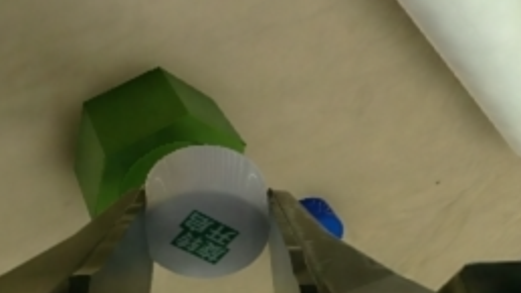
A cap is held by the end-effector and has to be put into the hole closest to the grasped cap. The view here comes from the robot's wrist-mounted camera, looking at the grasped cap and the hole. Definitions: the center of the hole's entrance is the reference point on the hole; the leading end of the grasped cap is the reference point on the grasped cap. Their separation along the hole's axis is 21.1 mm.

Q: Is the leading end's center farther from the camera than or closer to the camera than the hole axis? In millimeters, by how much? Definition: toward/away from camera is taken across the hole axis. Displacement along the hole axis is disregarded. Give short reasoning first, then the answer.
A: Leading end at [205, 191], hole at [172, 185]
Gap along the axis ≈ 21.1 mm
Pushed straight in, it lands at [176, 141]
Its miss has a component of 35.8 px closer to the camera
Scale that way ≈ 2.52 px/mm
Offset = 35.8 / 2.52 = 14.2 mm
Answer: closer, 14.2 mm
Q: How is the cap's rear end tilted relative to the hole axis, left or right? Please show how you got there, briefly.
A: Leading end at [205, 191]
10 mm back along its center line: [205, 221]
If it were straight, that would be at [221, 219]
The difference has a component of 15.3 px left
At about 4.28 px/mm, that's 15.3 / 4.28 = 3.6 mm
Its rear end leans asin(3.6 / 10) = 21° that way, so its leading end points right
Answer: left
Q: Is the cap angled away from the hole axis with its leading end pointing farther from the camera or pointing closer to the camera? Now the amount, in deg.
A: farther, 9 degrees
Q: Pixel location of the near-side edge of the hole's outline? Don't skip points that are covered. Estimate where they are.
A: [152, 150]
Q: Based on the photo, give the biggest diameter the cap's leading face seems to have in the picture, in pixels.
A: 121 px
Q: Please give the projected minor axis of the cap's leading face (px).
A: 89 px
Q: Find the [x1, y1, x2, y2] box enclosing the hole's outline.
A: [119, 141, 221, 226]
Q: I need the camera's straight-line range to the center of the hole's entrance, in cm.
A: 17.3 cm
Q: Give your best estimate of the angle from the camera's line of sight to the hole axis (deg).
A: 46 degrees
